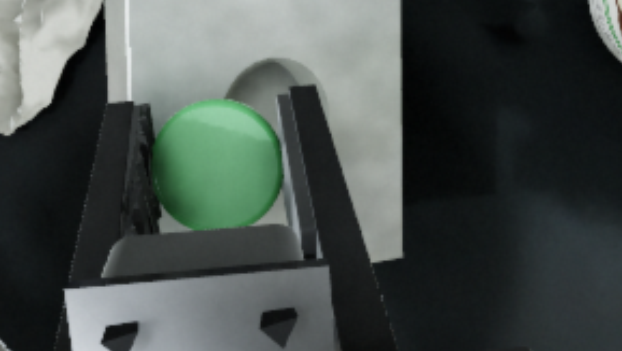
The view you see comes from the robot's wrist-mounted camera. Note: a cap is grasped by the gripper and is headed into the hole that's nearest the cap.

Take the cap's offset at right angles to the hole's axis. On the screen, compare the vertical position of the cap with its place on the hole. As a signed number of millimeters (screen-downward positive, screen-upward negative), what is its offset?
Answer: +15.3 mm
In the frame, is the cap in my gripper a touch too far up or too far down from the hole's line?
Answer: down
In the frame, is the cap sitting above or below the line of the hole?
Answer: Below
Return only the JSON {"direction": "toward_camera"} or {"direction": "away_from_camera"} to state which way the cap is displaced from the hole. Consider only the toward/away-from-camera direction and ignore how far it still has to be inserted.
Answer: {"direction": "toward_camera"}
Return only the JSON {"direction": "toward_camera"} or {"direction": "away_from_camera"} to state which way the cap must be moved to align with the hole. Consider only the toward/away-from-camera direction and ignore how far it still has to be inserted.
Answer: {"direction": "away_from_camera"}
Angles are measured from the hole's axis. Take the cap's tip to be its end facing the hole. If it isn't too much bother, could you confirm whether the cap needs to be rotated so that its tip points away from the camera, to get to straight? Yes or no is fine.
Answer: No
